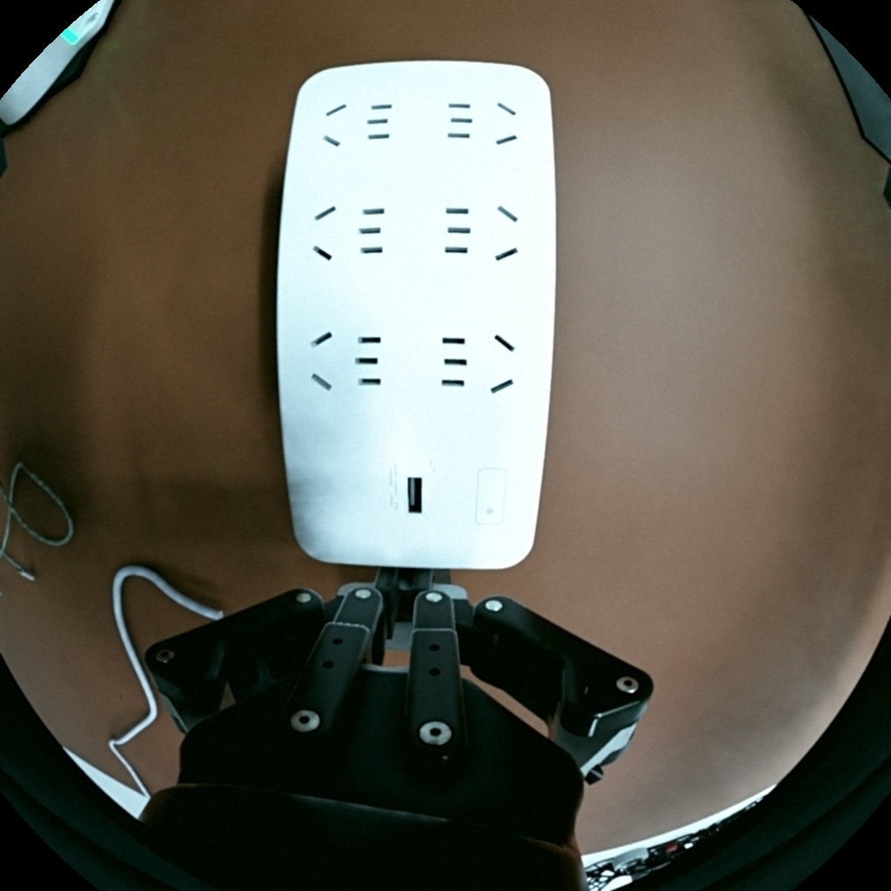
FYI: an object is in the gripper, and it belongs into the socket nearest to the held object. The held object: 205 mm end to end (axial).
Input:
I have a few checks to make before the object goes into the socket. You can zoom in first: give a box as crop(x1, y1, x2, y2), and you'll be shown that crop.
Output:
crop(350, 520, 480, 650)
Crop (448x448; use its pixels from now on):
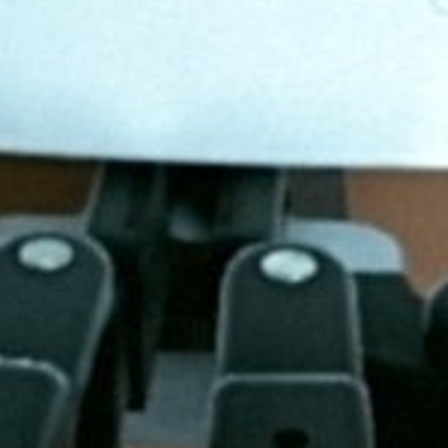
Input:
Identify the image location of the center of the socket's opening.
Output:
(206, 288)
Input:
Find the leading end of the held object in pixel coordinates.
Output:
(201, 223)
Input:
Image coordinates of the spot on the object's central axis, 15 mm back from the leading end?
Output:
(199, 121)
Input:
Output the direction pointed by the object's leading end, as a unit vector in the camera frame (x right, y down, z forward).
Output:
[-0.03, 0.96, 0.28]
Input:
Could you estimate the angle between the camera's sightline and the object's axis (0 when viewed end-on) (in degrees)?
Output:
53
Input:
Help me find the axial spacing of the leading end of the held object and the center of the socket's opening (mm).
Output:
10
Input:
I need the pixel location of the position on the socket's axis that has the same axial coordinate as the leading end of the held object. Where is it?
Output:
(203, 223)
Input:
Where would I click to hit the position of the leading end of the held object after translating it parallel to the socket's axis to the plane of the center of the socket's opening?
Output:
(204, 288)
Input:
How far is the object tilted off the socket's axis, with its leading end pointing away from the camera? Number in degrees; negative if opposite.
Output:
4
